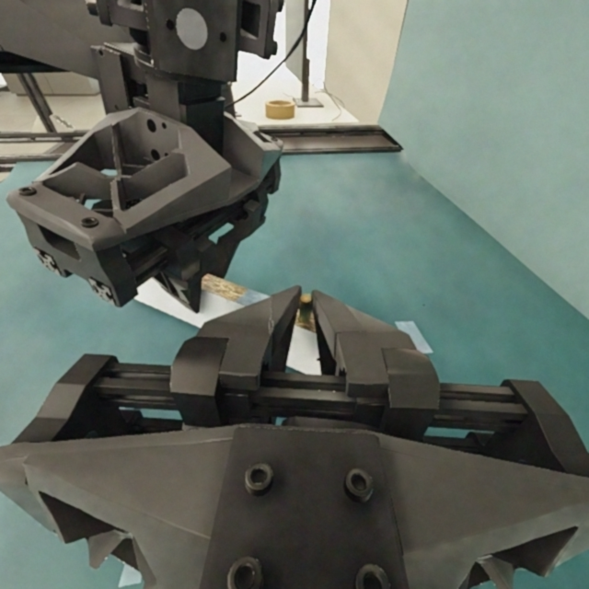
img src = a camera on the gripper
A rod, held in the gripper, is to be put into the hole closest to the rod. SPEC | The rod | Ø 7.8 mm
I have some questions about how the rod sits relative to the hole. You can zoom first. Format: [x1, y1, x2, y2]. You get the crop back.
[270, 260, 370, 360]
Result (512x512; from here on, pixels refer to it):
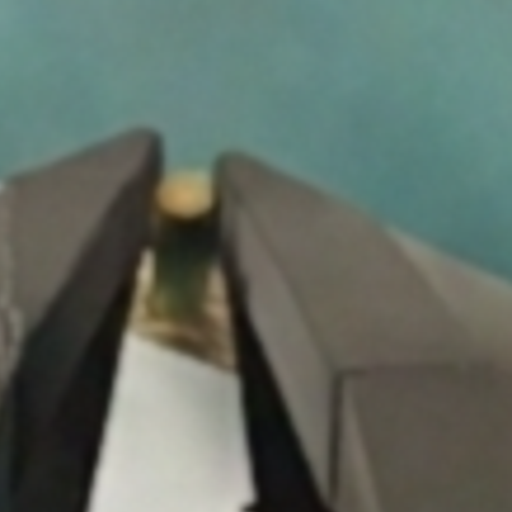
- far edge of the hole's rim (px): (175, 277)
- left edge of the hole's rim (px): (142, 298)
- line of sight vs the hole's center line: 41°
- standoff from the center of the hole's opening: 3.4 mm
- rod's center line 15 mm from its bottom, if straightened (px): (184, 220)
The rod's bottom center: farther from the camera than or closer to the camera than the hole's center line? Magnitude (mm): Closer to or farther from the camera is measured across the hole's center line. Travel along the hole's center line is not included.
3.3 mm closer
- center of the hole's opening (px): (173, 300)
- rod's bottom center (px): (178, 303)
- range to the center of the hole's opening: 18.4 cm
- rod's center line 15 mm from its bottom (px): (183, 239)
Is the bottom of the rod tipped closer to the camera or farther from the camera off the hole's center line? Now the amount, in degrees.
11° farther
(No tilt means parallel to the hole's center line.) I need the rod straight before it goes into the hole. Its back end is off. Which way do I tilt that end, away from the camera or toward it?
Away from the camera.
